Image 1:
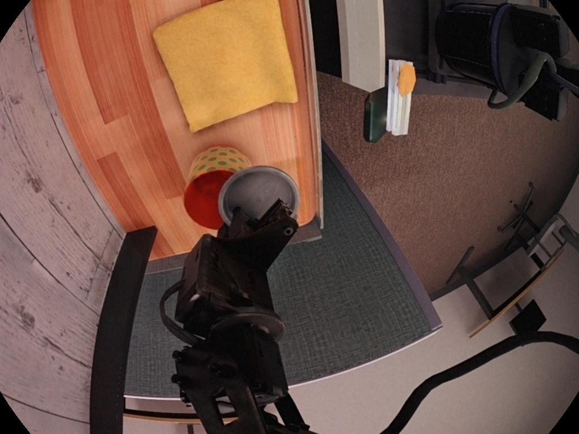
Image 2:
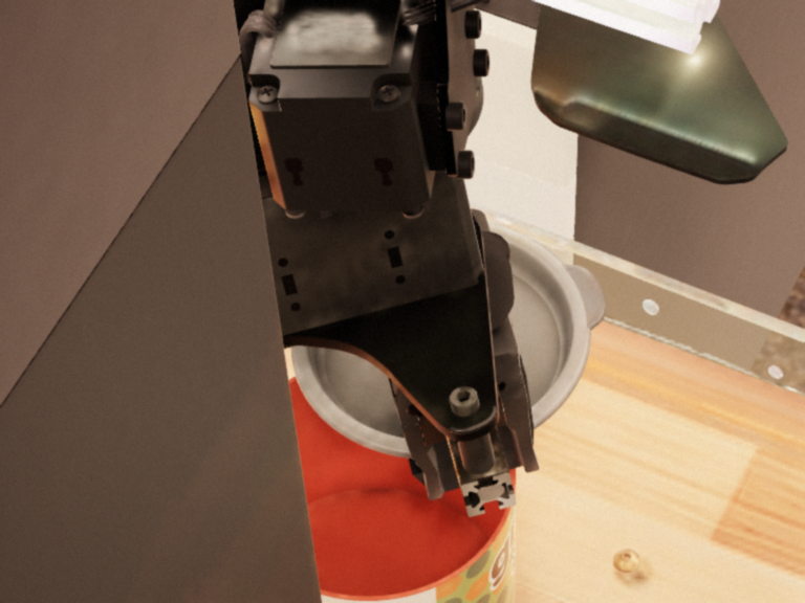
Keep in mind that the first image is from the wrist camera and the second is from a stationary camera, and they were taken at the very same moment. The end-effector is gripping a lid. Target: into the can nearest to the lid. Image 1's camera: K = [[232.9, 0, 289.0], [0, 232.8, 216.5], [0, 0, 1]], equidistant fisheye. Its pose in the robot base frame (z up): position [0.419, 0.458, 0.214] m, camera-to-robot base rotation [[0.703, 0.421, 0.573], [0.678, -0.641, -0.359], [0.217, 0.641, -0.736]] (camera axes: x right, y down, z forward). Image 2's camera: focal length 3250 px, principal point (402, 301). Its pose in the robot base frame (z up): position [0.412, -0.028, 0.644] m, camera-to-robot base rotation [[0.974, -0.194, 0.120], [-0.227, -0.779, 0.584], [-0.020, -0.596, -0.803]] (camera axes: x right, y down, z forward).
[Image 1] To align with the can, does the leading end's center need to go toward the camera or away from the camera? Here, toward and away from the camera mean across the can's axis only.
away

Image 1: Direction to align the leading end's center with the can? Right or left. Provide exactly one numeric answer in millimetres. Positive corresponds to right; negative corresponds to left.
-32

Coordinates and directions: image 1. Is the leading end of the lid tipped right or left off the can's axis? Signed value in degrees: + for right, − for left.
1

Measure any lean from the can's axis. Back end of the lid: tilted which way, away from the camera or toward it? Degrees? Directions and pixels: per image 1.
Toward the camera, 4°

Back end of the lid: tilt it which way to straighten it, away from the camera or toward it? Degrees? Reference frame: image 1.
Away from the camera, 4°
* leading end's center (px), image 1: (258, 200)
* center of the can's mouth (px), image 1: (220, 203)
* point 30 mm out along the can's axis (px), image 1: (219, 227)
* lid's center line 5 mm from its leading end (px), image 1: (259, 203)
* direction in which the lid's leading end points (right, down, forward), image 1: [-0.21, -0.59, 0.78]
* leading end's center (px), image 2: (442, 351)
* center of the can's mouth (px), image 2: (370, 475)
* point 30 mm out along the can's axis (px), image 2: (366, 396)
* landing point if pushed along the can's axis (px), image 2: (442, 367)
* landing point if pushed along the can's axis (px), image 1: (257, 195)

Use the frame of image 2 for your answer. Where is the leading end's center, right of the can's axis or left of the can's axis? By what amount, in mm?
right, 17 mm

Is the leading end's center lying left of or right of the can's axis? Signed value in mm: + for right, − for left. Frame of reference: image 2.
17

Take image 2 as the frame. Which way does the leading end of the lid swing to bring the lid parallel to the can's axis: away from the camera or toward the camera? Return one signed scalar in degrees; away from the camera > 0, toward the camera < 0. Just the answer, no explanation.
2

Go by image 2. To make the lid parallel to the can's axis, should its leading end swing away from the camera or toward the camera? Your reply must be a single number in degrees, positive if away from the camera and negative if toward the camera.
2

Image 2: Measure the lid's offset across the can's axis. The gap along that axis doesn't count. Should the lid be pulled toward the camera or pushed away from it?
pulled

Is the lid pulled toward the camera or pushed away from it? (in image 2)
pushed
